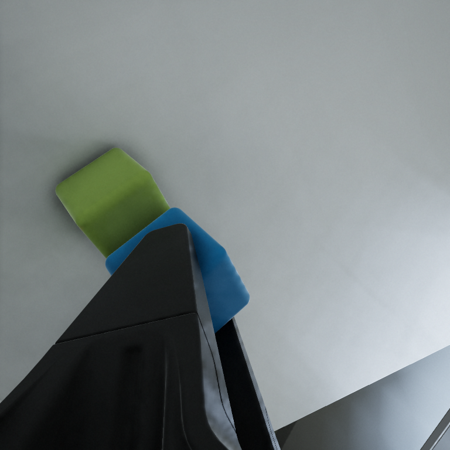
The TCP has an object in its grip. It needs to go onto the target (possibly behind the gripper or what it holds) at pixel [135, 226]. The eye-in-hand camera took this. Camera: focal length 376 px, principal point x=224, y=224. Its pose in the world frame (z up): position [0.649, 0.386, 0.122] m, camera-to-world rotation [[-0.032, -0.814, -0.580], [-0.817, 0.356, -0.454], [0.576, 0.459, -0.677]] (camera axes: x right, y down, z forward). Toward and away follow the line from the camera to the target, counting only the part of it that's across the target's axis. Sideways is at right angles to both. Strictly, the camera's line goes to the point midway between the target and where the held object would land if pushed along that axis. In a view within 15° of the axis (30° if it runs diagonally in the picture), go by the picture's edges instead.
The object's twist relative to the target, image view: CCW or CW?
CCW
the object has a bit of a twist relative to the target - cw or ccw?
ccw
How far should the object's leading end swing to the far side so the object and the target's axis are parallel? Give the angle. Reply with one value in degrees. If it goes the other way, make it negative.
1
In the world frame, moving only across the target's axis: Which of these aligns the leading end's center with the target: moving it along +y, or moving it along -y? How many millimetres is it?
+y, 1.5 mm
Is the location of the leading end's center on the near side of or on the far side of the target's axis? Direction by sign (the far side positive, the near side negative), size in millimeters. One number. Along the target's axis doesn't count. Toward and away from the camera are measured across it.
5.4
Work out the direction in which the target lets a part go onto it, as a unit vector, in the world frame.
[0.00, 0.00, -1.00]
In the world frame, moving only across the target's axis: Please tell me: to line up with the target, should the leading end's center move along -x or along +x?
+x
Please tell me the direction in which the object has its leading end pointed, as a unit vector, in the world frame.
[0.01, 0.00, -1.00]
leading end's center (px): x=157, y=255
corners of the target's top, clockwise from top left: x=77, y=223, x=149, y=172, x=182, y=228, x=121, y=274
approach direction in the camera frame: [-0.58, -0.46, 0.68]
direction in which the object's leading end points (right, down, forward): [-0.57, -0.47, 0.67]
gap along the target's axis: 11.2 mm
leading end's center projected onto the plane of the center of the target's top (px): x=142, y=238
